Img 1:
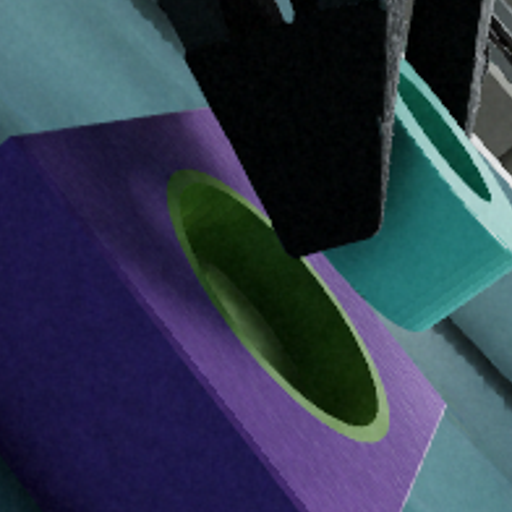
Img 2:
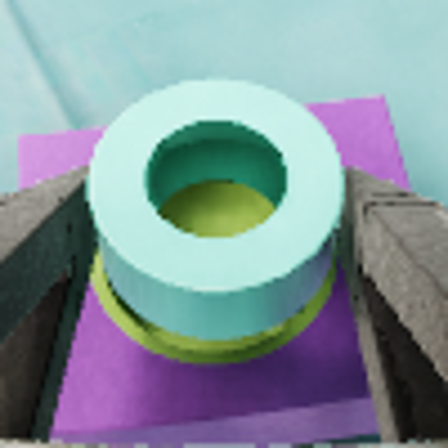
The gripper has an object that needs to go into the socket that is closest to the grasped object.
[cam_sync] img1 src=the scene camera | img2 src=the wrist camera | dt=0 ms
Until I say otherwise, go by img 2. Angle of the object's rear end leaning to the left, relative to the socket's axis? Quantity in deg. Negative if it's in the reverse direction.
-0.7
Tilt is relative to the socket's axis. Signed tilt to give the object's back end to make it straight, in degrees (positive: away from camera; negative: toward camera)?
-2.4°
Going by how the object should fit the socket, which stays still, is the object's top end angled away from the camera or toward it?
The top end is angled 2.4 degrees away from the camera.
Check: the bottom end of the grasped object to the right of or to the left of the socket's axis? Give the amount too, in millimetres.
0.9 mm right
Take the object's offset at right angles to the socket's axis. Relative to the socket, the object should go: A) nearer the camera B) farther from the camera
B
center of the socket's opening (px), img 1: (282, 300)
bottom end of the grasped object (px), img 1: (338, 210)
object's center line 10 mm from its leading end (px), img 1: (391, 171)
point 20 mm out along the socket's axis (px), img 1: (384, 218)
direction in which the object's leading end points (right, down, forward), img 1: [-0.78, 0.59, 0.19]
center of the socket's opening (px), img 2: (212, 247)
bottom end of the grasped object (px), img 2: (216, 234)
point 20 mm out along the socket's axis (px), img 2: (210, 197)
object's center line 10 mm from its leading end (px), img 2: (216, 205)
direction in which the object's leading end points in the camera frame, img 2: [-0.02, 0.69, 0.72]
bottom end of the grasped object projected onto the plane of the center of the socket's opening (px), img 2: (218, 270)
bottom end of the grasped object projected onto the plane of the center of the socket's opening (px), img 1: (260, 273)
